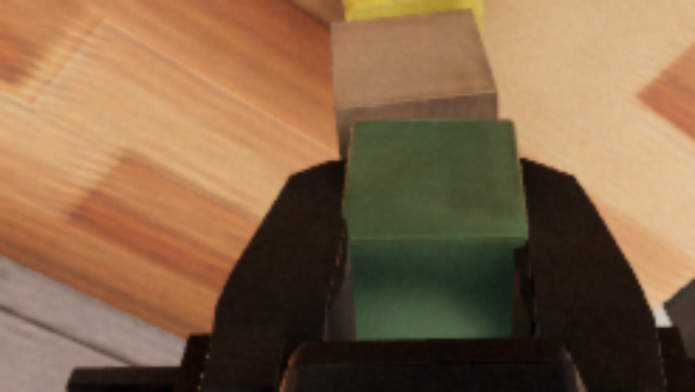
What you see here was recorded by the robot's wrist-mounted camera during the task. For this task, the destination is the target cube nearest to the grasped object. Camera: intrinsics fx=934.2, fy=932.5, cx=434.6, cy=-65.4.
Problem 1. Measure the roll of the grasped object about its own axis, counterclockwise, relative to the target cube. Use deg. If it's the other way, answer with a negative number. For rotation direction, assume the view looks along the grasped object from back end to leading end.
-2
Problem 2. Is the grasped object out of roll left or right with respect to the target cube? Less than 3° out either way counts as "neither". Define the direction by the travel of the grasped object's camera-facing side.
neither
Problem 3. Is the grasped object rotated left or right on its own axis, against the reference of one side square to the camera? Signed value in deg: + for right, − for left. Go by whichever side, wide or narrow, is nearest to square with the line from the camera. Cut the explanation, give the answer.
0
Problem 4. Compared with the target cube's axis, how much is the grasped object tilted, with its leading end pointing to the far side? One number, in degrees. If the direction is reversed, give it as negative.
-1
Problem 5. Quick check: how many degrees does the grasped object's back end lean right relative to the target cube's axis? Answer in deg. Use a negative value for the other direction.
-7
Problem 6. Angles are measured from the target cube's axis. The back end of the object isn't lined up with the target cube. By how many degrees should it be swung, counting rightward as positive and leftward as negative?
+7°
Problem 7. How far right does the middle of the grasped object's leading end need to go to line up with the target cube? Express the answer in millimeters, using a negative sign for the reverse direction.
-2
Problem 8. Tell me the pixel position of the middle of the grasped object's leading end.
(434, 178)
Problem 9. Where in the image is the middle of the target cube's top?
(421, 163)
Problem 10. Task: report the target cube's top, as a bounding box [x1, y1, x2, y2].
[333, 91, 500, 231]
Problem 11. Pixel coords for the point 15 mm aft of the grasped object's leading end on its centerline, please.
(434, 241)
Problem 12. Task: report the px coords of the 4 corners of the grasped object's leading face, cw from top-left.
(351, 116), (515, 115), (510, 236), (358, 237)
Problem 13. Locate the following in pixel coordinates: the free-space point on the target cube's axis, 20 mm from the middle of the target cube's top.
(434, 242)
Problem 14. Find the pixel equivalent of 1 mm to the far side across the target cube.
4.2
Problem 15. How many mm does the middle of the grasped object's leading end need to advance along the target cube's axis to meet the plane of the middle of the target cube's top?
4 mm
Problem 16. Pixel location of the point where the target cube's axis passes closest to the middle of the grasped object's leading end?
(423, 178)
